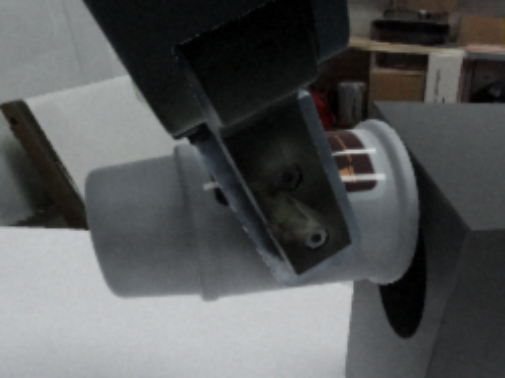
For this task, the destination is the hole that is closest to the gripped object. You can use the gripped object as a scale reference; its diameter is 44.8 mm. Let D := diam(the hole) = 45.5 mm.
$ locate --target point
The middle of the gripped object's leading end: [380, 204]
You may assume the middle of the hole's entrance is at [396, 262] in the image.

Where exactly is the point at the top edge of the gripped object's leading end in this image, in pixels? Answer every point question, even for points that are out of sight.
[369, 122]

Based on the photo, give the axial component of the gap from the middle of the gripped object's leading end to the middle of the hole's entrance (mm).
4.8 mm

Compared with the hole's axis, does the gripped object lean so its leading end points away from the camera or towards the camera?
Away

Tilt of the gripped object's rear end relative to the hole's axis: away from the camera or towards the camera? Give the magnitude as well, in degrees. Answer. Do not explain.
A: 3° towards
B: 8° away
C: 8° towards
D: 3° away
C

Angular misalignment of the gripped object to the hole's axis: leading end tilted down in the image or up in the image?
Up

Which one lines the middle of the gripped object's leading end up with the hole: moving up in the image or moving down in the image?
Down
